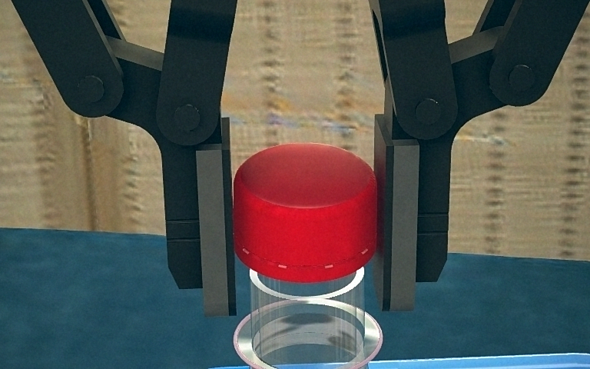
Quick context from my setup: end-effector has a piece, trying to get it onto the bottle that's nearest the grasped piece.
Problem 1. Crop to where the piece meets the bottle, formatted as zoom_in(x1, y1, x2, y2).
zoom_in(210, 70, 430, 290)
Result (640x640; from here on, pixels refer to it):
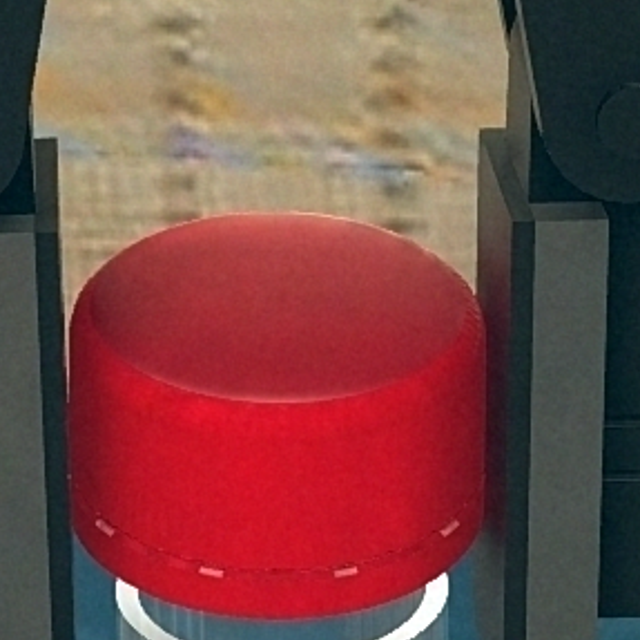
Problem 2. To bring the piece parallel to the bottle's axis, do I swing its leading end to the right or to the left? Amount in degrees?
2° right
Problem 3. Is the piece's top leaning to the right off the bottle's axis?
Yes
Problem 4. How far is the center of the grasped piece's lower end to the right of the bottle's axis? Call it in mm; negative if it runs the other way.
-0.3
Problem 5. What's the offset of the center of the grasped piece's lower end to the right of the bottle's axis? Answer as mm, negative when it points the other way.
-0.3
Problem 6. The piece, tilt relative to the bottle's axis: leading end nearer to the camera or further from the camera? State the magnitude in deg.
5° further
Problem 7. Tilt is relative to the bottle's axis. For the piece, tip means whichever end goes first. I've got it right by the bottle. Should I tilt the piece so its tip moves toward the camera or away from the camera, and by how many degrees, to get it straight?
Tip toward the camera, 5°
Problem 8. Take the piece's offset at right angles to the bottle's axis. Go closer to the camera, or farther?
Farther.
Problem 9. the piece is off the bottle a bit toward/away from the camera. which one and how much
toward, 1.2 mm
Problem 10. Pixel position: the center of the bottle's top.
[281, 585]
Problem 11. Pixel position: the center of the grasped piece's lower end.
[275, 501]
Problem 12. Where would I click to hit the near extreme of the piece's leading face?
[277, 621]
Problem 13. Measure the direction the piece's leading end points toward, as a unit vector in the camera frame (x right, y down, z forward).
[-0.01, 0.86, 0.51]
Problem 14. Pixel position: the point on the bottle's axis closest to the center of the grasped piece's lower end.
[280, 493]
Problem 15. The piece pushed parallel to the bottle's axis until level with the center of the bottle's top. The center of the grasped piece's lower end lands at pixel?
[277, 593]
